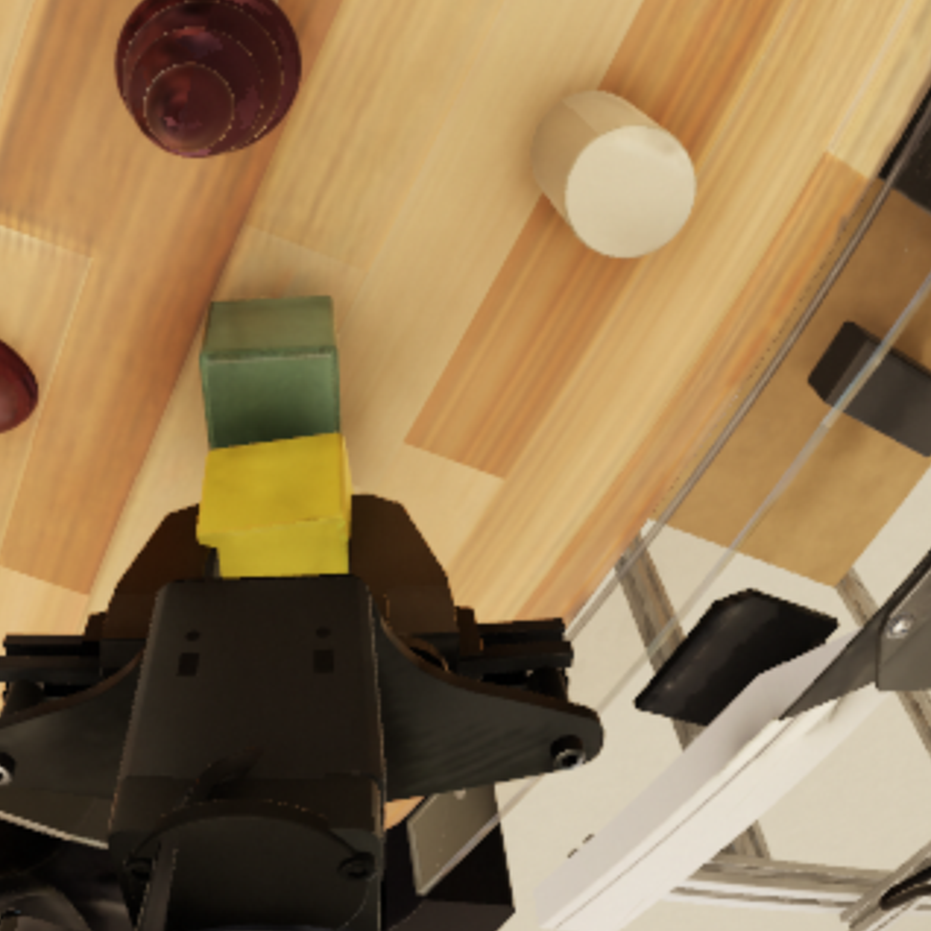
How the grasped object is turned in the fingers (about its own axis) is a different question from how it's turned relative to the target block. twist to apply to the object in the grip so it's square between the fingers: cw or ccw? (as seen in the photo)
cw
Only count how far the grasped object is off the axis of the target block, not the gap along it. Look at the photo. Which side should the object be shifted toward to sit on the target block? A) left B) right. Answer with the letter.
A
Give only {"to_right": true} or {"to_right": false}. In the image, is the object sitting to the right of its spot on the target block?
{"to_right": true}
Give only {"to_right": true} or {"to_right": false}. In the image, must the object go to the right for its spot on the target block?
{"to_right": false}
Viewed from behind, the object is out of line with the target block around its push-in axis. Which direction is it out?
Counterclockwise
